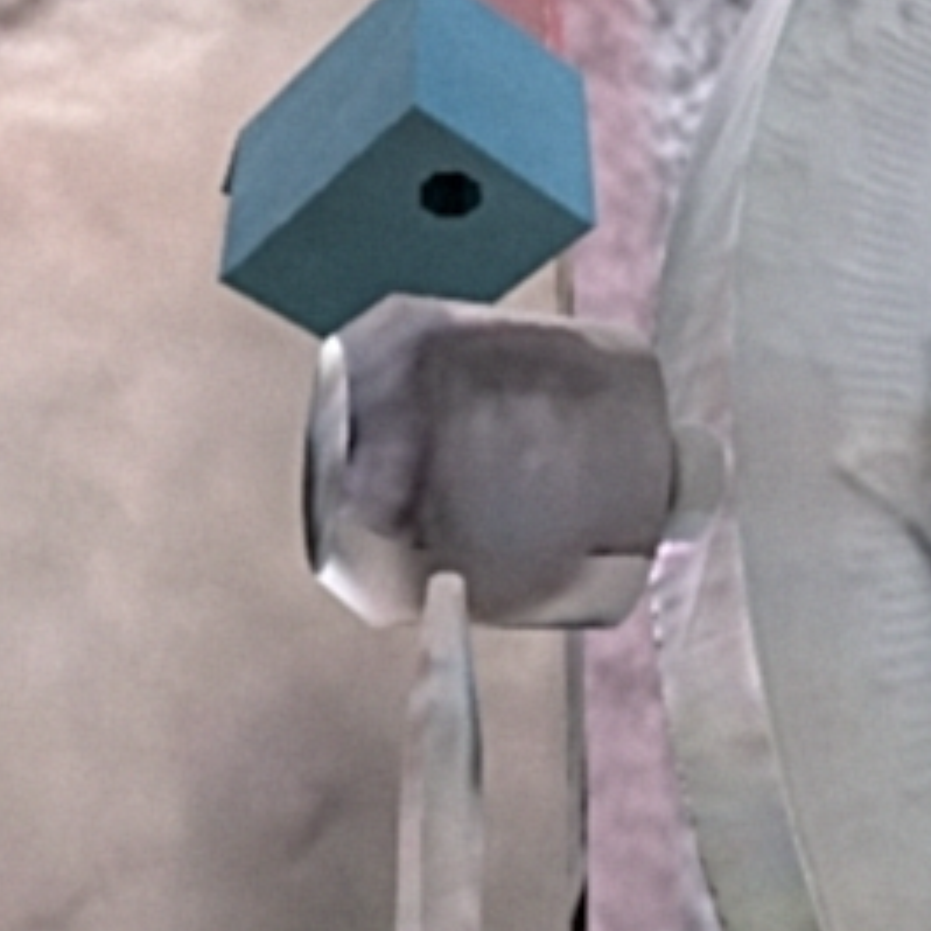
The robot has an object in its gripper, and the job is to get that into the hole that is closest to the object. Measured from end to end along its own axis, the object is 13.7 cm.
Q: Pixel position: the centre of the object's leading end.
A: [446, 581]
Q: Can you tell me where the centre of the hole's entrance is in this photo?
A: [450, 195]
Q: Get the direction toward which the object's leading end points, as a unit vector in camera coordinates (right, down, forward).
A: [0.02, -0.84, 0.54]
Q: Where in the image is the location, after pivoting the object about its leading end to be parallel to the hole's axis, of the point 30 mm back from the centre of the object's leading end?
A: [444, 822]
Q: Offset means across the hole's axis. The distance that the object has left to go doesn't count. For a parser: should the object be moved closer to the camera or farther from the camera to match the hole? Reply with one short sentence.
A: It should be moved farther from the camera.
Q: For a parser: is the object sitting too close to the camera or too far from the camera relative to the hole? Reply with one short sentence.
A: It is too close to the camera.
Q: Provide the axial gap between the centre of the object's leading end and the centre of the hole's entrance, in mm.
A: 71.7 mm
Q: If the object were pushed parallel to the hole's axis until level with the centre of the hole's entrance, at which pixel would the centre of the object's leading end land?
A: [450, 161]
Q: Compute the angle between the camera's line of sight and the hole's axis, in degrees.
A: 42°
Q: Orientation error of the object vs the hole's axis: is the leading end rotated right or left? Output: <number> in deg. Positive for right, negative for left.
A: 0
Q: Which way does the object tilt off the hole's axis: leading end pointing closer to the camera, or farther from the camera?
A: closer
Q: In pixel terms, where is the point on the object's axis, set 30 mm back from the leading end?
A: [441, 828]
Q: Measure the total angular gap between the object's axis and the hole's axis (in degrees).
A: 3°
